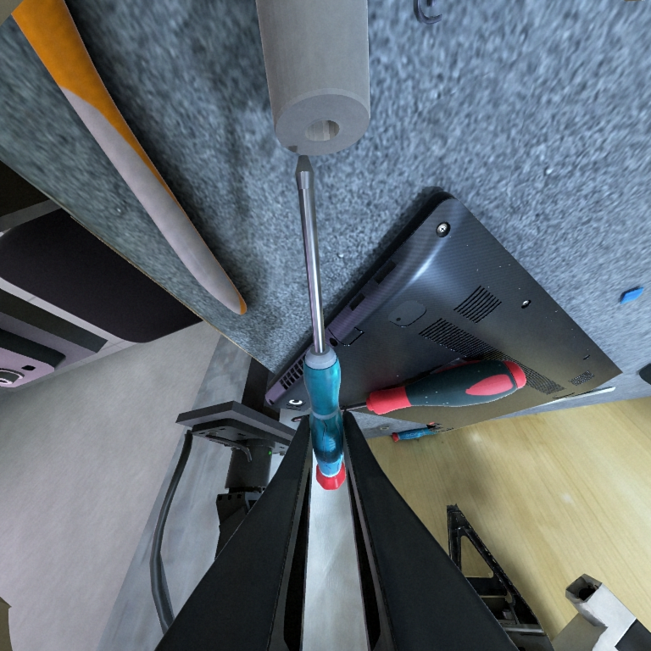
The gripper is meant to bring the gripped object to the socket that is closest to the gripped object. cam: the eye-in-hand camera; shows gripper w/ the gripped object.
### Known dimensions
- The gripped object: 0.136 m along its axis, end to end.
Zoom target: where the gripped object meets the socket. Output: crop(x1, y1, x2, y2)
crop(190, 60, 430, 300)
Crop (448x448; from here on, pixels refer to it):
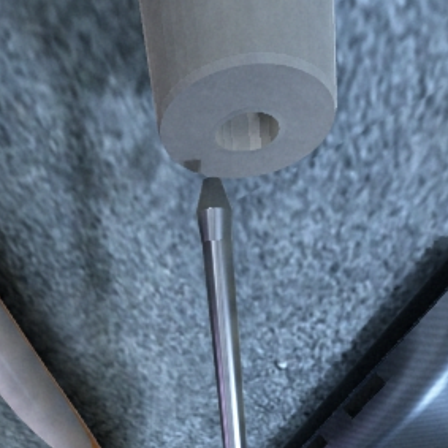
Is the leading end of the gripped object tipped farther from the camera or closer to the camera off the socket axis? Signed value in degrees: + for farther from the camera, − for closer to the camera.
-11
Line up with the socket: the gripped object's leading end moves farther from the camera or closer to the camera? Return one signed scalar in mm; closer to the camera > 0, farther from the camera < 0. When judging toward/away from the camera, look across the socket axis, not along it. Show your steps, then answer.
Leading end at [211, 178], socket at [247, 133]
Gap along the axis ≈ 2.9 mm
Pushed straight in, it lands at [207, 147]
Its miss has a component of 8.8 px farther from the camera
Scale that way ≈ 5.55 px/mm
Offset = 8.8 / 5.55 = 1.6 mm
So: 1.6
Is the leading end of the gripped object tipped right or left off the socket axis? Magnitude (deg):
Right, 1 deg
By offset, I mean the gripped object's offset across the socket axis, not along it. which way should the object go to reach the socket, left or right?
right
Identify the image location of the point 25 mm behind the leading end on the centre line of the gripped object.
[233, 397]
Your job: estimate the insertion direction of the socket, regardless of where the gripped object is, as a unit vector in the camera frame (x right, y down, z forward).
[-0.10, -0.95, -0.31]
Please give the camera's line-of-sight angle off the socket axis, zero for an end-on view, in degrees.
64 deg
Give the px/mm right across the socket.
9.3
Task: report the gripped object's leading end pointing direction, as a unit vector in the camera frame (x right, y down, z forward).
[-0.07, -0.87, -0.49]
